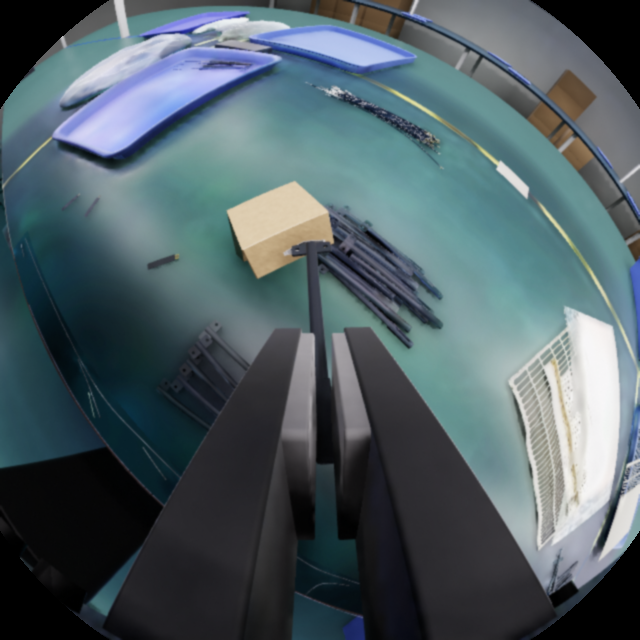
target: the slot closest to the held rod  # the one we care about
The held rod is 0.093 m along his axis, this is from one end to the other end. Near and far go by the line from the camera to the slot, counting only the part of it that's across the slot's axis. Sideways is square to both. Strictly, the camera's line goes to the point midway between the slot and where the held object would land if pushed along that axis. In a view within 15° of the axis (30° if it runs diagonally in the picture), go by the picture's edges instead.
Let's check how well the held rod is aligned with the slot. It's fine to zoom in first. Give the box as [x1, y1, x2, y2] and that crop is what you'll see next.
[240, 210, 440, 410]
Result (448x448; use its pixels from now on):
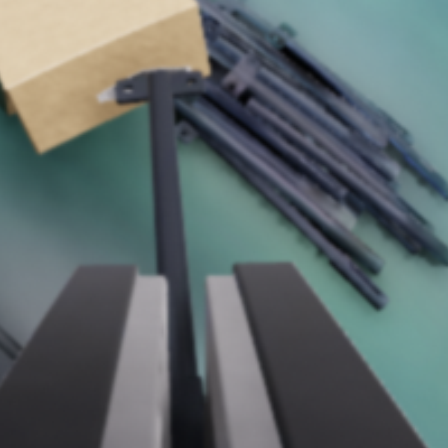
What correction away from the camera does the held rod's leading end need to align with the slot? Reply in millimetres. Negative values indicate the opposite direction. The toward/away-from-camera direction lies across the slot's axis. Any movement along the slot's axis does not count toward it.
7.1
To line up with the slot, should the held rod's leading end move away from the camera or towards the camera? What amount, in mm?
away, 7.1 mm
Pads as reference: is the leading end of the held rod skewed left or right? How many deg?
left, 3°
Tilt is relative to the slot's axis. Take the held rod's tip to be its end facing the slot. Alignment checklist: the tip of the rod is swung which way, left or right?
right
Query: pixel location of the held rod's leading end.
(158, 75)
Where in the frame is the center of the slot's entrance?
(144, 81)
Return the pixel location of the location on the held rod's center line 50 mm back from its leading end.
(172, 270)
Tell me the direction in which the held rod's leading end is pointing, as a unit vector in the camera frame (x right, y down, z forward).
[-0.07, -0.78, 0.62]
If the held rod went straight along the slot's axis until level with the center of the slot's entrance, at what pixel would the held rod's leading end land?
(141, 54)
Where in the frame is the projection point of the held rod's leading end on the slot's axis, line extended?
(161, 104)
